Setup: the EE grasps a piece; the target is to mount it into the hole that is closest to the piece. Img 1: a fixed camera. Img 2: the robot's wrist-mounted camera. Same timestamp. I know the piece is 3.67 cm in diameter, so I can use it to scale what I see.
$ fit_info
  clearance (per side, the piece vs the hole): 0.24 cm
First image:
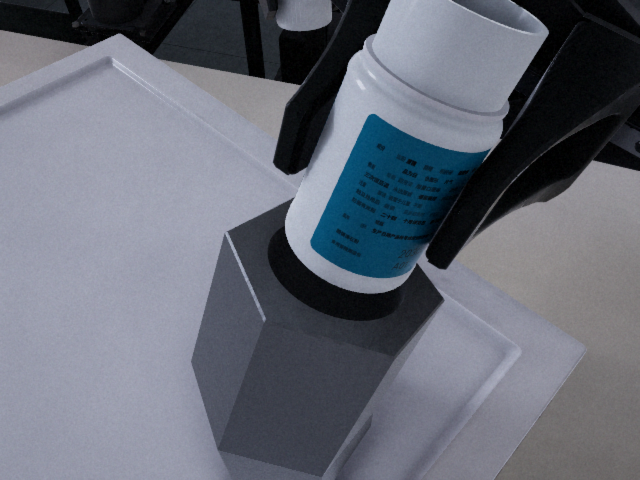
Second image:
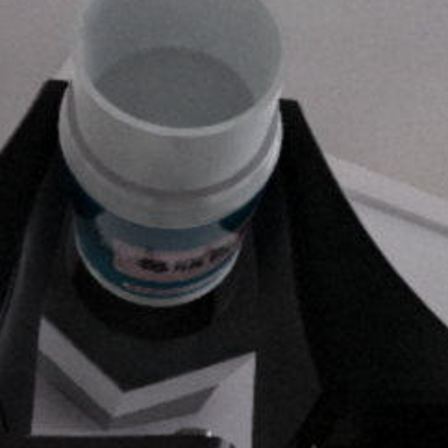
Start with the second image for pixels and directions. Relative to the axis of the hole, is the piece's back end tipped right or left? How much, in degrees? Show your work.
Leading end at (158, 229)
50 mm back along its center line: (172, 109)
If it were straight, that would be at (190, 117)
The difference has a component of 18.8 px left
At about 6.29 px/mm, that's 18.8 / 6.29 = 3.0 mm
Its back end leans asin(3.0 / 50) = 3° that way, so its leading end points right
Answer: Left, 3°

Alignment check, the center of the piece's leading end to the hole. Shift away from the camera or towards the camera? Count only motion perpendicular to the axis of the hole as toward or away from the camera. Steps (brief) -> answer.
The second image: leading end at (158, 229), hole at (155, 252)
The first image: leading end at (346, 246), hole at (338, 265)
Let g be the gap along the axis, d the offset away from the second image's camera, and s the offset to the right in the second image
s ≈ -0.9 mm
In the second image it looks 5.2 mm out along the axis: 0.33 g + 0.94 d + 0.01 s = 5.2
In the first image it looks 5.8 mm out along the axis: 0.79 g - 0.56 d + 0.23 s = 5.8
Solving: g = 9.2 mm, d = 2.3 mm
Answer: Towards
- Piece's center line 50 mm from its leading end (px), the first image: (433, 81)
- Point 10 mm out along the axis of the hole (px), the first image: (349, 239)
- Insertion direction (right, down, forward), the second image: [-0.11, 0.52, 0.85]
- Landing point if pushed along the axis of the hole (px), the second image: (154, 243)
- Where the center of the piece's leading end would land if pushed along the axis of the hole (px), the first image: (336, 270)
